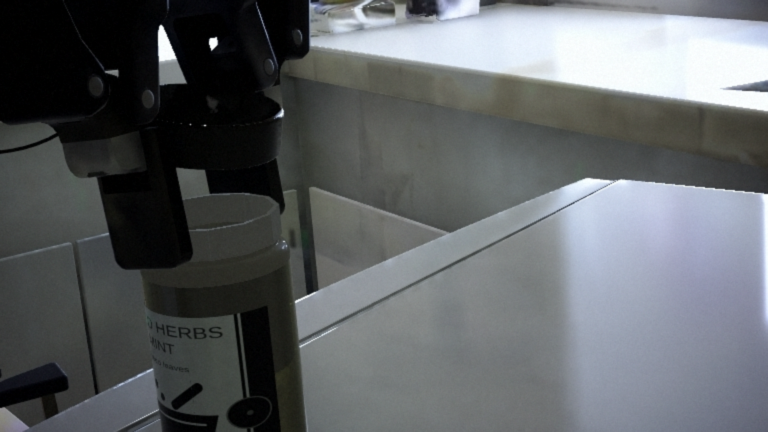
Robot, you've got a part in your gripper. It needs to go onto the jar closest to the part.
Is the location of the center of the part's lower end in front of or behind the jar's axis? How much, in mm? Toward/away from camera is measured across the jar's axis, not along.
0 mm
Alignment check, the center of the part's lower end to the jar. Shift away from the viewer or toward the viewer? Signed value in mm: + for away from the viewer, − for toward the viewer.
0
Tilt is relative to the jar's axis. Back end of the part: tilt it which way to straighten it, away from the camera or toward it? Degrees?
Away from the camera, 6°
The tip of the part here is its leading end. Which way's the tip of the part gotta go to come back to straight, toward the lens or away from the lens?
Toward
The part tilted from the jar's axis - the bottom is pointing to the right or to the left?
Left
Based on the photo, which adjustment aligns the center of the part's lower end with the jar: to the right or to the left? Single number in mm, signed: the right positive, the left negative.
0
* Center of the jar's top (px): [209, 211]
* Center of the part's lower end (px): [200, 144]
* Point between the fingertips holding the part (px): [206, 247]
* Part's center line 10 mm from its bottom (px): [201, 109]
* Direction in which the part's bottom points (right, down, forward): [-0.10, 0.94, 0.34]
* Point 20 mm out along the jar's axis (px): [201, 141]
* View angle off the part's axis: 73 degrees
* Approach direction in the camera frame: [0.07, 0.96, 0.28]
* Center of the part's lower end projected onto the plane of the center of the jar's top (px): [208, 211]
